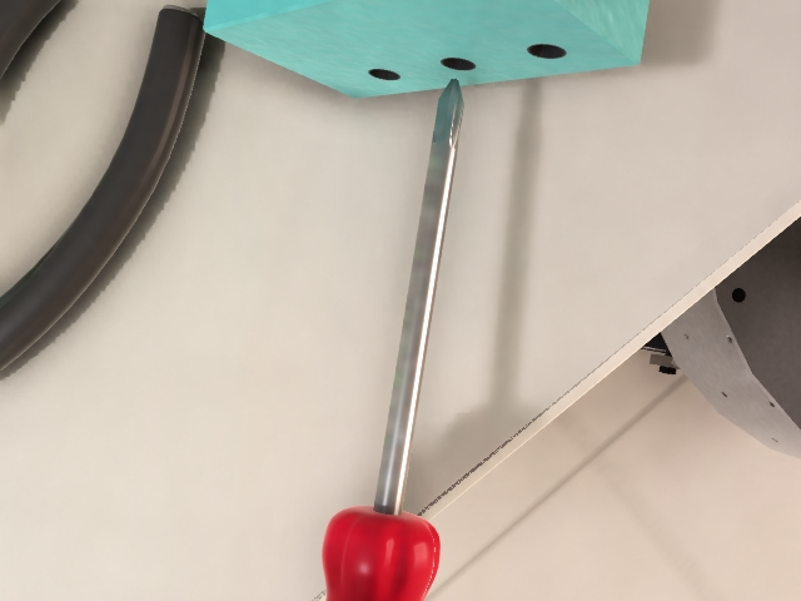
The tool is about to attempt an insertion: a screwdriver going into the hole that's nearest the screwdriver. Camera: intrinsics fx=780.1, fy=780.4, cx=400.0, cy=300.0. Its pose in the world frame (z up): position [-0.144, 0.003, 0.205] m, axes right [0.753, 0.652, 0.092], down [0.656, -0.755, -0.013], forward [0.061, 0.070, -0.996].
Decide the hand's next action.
Tilt the screwdriver's back end 5° away from the viewer, pivoting on its leading end. Shift the screwdriver 1.9 mm toward the viewer. Then push it straight in.

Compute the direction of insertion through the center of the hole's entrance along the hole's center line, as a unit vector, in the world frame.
[-0.53, 0.85, 0.00]

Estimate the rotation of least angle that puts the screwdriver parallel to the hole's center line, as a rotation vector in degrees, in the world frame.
[4, 3, 1]

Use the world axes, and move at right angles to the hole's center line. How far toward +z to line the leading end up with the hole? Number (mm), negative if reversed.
1.9

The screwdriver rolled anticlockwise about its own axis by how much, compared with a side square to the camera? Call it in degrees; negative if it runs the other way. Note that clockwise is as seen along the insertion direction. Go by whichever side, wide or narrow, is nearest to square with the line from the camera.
30
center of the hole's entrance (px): (458, 64)
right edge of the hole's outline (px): (474, 66)
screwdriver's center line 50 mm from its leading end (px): (419, 307)
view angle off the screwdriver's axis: 67°
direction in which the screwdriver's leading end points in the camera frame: [0.16, -0.98, 0.12]
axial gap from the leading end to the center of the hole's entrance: 2.8 mm
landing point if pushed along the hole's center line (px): (457, 67)
